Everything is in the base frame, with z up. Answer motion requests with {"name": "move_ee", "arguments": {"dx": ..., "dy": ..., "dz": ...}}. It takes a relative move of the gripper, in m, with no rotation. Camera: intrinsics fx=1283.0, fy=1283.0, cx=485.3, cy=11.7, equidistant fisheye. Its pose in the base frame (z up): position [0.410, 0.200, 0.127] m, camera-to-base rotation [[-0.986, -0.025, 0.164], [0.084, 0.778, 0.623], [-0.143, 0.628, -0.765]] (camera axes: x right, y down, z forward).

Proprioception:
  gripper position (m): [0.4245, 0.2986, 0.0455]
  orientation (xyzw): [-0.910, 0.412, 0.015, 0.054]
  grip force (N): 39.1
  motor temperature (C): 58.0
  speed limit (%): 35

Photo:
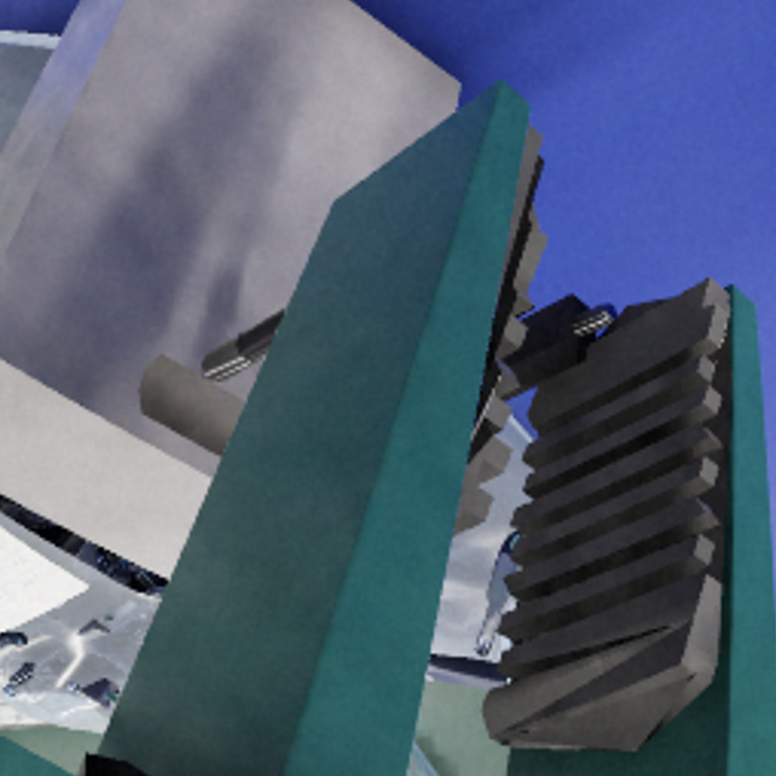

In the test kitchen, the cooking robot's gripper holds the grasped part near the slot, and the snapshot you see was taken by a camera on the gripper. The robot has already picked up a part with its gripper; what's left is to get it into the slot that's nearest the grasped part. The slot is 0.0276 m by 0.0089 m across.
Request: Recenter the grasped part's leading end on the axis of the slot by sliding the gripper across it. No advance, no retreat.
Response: {"name": "move_ee", "arguments": {"dx": 0.0016, "dy": -0.0018, "dz": 0.0031}}
